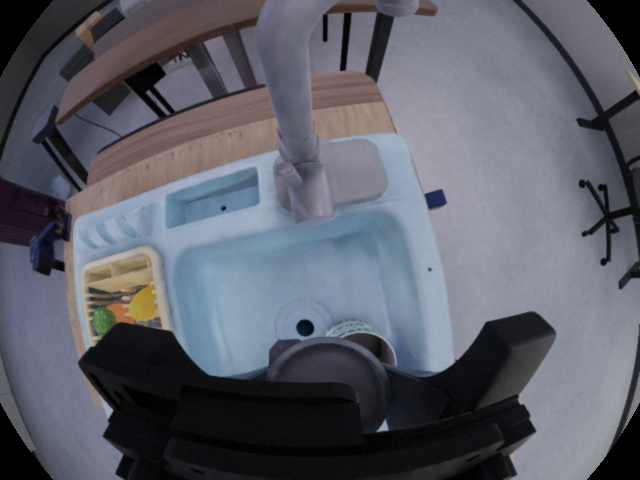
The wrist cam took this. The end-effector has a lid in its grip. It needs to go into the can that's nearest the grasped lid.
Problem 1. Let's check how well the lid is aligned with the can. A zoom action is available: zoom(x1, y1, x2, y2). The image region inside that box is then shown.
zoom(200, 220, 460, 480)
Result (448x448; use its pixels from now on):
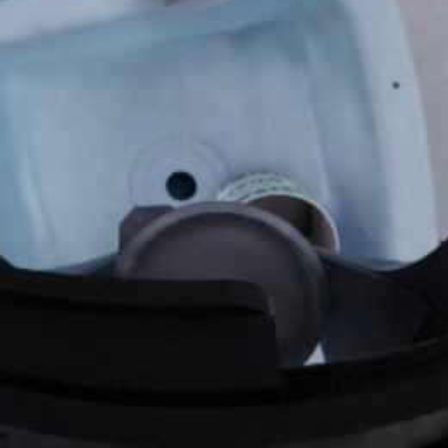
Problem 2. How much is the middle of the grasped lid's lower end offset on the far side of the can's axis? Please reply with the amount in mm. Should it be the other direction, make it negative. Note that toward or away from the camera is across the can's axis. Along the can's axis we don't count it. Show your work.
Leading end at (218, 300), can at (274, 254)
Gap along the axis ≈ 65.4 mm
Pushed straight in, it lands at (216, 234)
Its miss has a component of 31.7 px closer to the camera
Scale that way ≈ 1.96 px/mm
Offset = 31.7 / 1.96 = 16.2 mm
So: -16.2
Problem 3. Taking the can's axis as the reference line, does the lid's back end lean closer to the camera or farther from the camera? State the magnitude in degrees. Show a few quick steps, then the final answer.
Leading end at (218, 300)
10 mm back along its center line: (218, 309)
If it were straight, that would be at (218, 315)
The difference has a component of 6.3 px closer to the camera
At about 2.84 px/mm, that's 6.3 / 2.84 = 2.2 mm
Its back end leans asin(2.2 / 10) = 13° that way, so its leading end points farther from the camera
So: closer, 13°
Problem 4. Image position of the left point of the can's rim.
(210, 267)
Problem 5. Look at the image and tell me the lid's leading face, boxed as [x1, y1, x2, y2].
[126, 213, 309, 379]
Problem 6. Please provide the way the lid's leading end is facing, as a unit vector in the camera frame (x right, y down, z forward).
[0.02, 0.35, 0.94]
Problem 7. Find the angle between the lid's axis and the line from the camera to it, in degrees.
15°
